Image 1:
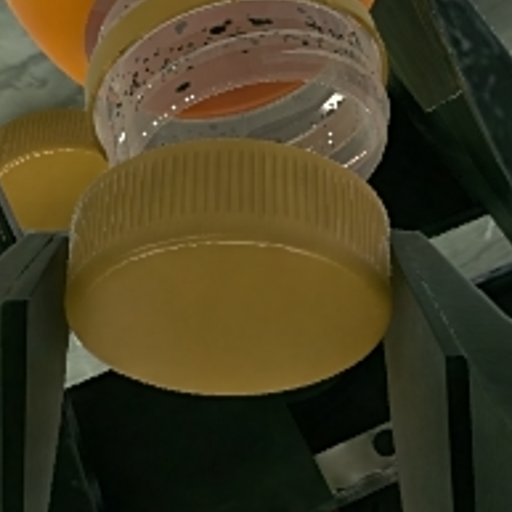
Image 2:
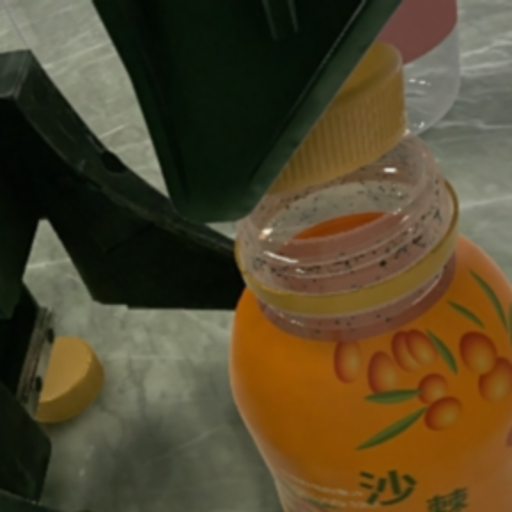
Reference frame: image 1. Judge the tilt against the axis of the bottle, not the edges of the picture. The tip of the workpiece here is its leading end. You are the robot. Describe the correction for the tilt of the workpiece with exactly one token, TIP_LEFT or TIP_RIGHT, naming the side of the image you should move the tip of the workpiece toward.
TIP_LEFT
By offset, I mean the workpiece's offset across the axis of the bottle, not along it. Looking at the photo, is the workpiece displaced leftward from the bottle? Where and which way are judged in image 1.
Yes
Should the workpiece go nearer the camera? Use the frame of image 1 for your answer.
Yes
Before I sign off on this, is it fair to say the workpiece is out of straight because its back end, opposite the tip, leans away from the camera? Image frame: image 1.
No
